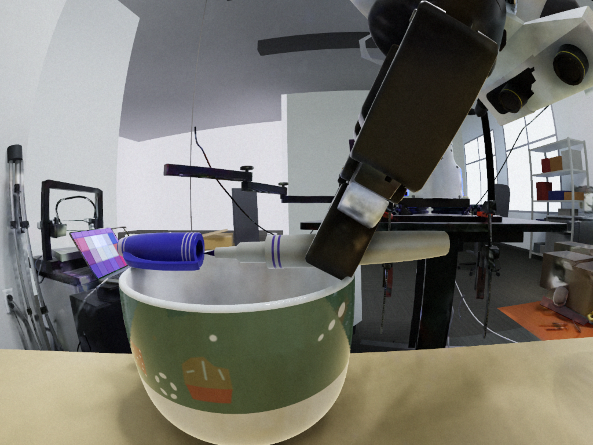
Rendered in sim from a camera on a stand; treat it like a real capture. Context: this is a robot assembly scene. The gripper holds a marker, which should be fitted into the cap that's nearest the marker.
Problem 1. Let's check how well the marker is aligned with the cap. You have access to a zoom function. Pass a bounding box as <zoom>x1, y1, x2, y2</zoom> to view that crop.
<zoom>160, 190, 260, 290</zoom>
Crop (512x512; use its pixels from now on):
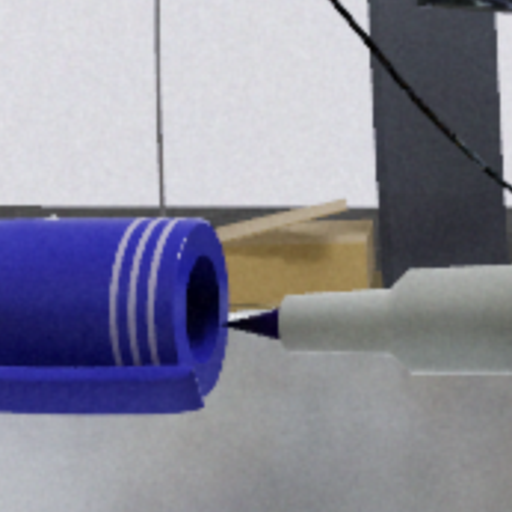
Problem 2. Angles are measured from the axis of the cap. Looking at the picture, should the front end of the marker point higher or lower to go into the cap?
higher
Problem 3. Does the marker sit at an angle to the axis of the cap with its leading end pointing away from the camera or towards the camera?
Away
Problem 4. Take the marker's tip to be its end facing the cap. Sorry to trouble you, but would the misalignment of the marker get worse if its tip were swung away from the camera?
Yes
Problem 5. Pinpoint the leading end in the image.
[217, 324]
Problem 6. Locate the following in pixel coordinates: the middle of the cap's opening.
[203, 309]
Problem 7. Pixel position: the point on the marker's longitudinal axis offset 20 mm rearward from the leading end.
[403, 322]
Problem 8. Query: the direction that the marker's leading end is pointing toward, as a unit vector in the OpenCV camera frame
[-0.99, 0.05, 0.11]
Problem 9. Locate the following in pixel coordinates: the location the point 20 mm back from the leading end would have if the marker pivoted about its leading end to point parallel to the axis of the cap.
[411, 329]
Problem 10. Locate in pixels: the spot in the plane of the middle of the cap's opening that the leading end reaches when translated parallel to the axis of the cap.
[201, 324]
